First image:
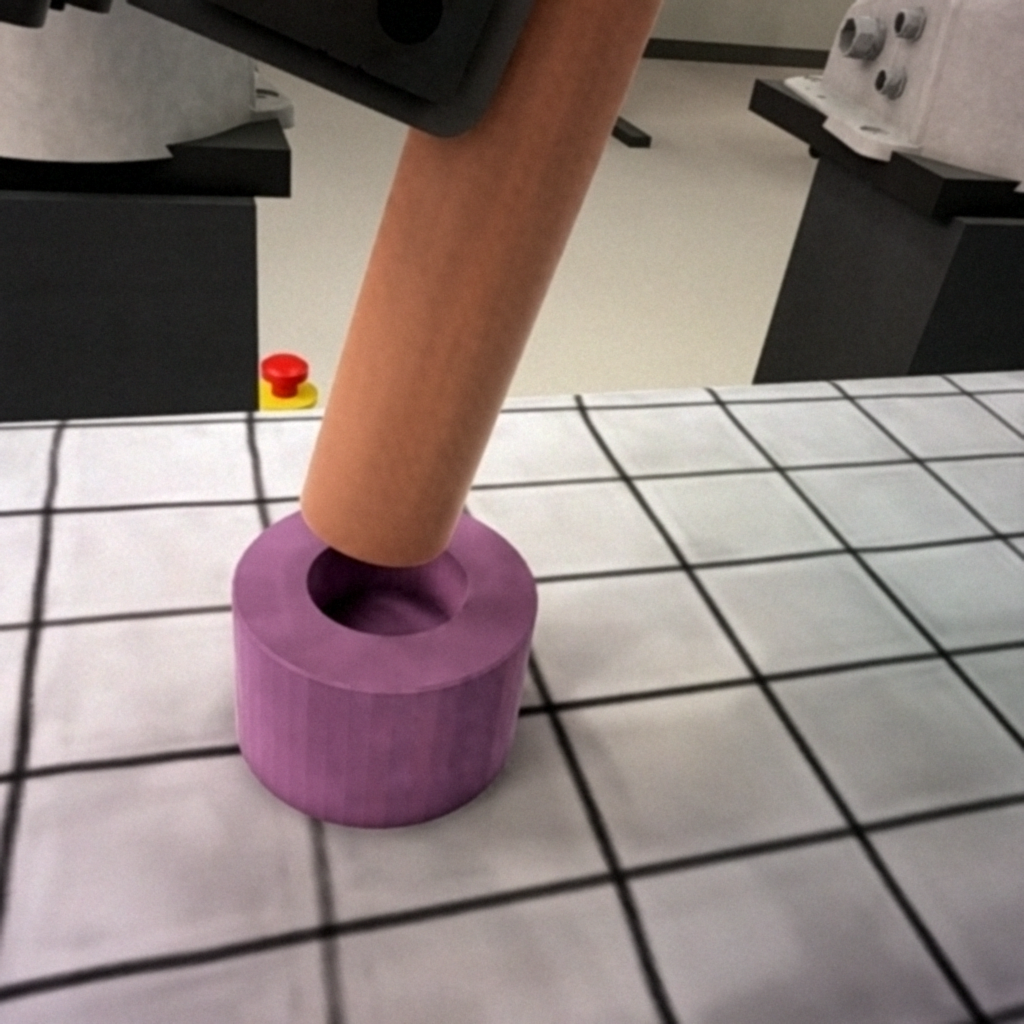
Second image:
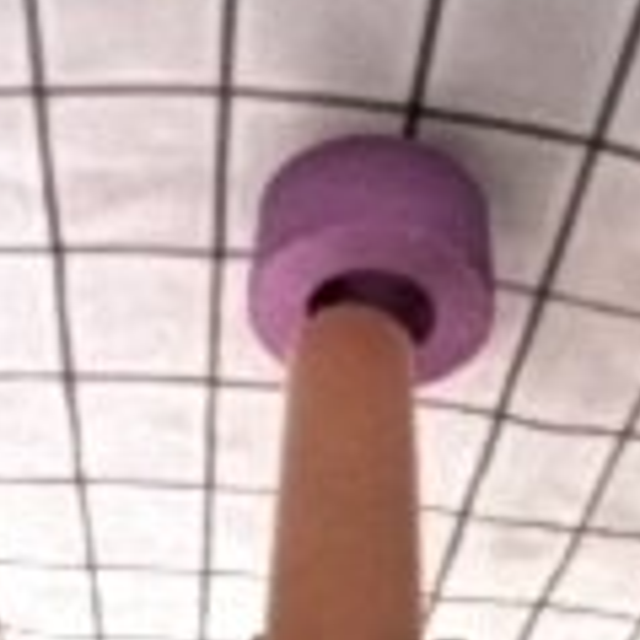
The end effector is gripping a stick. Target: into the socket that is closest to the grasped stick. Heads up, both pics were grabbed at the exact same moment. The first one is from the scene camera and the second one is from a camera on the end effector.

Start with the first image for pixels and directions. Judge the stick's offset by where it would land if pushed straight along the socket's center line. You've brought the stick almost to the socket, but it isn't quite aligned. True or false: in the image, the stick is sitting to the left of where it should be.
True

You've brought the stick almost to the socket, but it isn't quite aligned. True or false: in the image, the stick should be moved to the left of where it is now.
False

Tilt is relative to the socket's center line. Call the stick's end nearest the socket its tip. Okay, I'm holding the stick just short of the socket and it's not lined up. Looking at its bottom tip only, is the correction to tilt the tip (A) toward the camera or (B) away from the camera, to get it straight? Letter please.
B

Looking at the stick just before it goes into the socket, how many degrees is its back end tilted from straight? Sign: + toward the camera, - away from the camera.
-4°

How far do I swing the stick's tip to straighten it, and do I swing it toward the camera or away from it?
4°, away from the camera

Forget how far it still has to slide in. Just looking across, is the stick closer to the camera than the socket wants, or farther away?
farther away

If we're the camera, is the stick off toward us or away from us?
away from us

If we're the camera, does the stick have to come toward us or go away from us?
toward us

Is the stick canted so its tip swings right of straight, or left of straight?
Left
